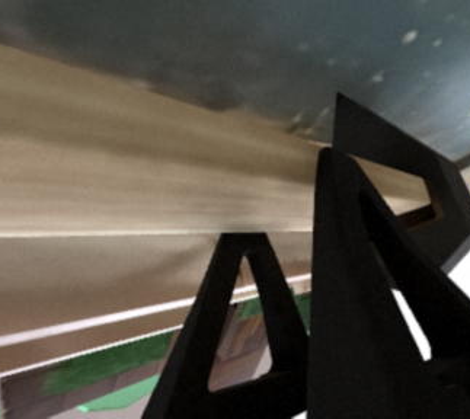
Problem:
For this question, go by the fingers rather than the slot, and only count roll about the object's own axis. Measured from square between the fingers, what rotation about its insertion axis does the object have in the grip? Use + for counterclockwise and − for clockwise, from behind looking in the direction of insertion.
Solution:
-5°

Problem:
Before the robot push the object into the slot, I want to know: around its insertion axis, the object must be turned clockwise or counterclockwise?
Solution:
Counterclockwise

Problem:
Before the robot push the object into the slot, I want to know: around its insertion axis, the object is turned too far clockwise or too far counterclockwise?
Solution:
Too far clockwise

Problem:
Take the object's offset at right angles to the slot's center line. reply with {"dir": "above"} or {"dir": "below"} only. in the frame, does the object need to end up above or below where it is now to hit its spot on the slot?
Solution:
{"dir": "below"}
